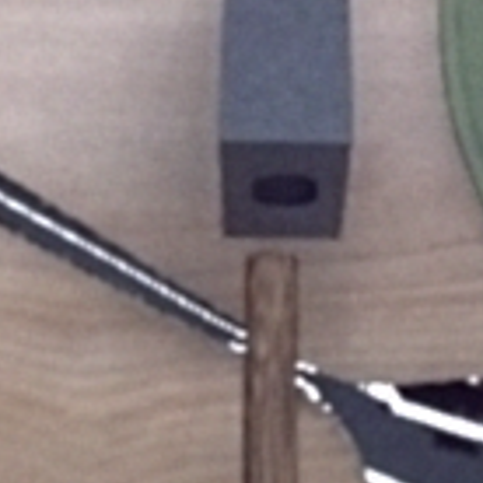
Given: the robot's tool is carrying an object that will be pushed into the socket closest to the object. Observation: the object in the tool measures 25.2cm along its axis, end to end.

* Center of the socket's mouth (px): [284, 190]
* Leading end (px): [271, 257]
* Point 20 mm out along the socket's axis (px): [283, 323]
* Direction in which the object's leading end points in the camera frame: [0.02, -0.89, 0.45]
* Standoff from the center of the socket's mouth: 11 mm
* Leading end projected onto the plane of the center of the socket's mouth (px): [272, 190]
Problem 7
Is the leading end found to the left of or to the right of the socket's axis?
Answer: Left
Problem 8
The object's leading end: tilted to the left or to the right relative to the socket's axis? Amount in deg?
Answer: 0°
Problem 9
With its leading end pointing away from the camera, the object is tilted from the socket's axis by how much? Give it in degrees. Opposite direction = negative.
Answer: -6
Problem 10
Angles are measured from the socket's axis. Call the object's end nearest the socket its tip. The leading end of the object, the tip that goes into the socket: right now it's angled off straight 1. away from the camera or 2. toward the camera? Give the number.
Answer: 2
